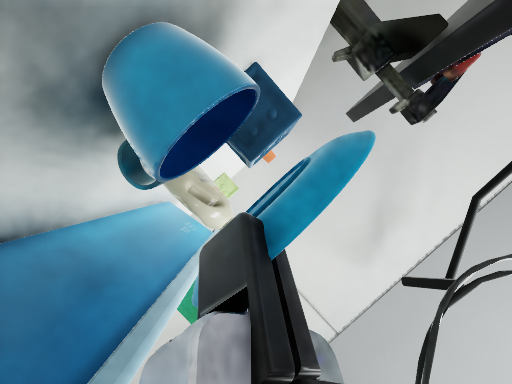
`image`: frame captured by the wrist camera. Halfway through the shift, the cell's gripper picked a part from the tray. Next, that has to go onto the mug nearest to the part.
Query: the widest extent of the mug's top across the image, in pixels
139

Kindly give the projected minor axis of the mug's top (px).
38

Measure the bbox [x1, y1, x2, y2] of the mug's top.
[155, 85, 261, 182]

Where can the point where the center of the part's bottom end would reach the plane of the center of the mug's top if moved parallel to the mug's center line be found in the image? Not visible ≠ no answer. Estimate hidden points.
(209, 139)

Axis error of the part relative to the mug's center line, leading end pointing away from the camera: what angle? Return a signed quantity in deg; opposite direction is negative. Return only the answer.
1

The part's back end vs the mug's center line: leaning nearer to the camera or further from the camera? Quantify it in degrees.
1° nearer

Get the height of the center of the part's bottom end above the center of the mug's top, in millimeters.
35

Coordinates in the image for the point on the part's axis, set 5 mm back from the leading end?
(271, 206)

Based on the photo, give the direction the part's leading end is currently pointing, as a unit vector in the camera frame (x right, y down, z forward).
[-0.69, -0.72, -0.02]

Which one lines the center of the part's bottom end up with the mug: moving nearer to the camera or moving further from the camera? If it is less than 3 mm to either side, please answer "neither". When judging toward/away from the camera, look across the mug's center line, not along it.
neither

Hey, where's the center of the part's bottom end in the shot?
(263, 198)

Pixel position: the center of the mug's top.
(211, 137)

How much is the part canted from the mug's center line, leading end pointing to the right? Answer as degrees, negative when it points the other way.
-2
